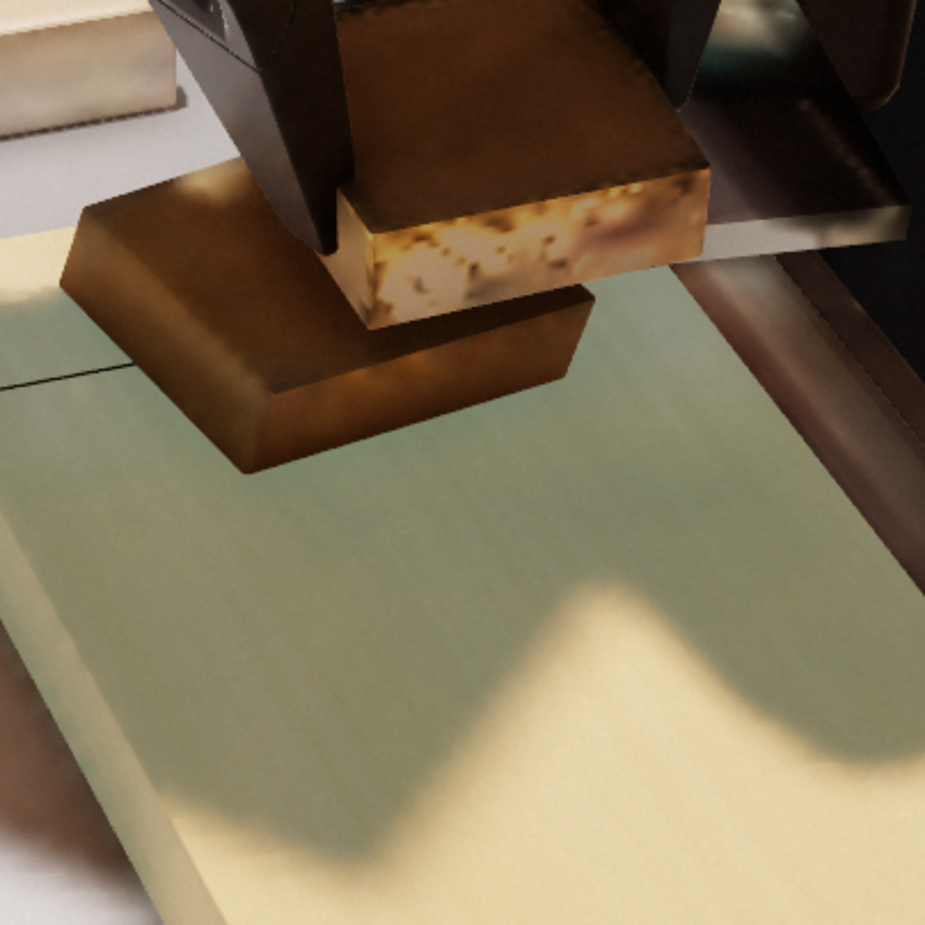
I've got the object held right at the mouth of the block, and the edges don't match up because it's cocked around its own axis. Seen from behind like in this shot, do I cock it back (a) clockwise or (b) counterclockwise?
b

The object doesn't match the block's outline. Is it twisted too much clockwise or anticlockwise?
clockwise

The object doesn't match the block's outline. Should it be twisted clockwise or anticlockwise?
anticlockwise

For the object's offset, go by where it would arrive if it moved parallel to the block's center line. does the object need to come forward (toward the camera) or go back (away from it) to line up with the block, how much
forward, 4 mm

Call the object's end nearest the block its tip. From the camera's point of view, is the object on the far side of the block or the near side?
The far side

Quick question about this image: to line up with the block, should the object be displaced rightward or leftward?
It should be displaced leftward.

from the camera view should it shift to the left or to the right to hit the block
to the left

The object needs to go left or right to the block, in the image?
Left

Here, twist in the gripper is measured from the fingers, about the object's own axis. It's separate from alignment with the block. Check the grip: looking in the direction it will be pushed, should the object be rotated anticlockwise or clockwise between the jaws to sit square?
It should be rotated anticlockwise between the jaws.

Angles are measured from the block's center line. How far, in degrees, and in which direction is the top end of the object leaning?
3.8° to the left
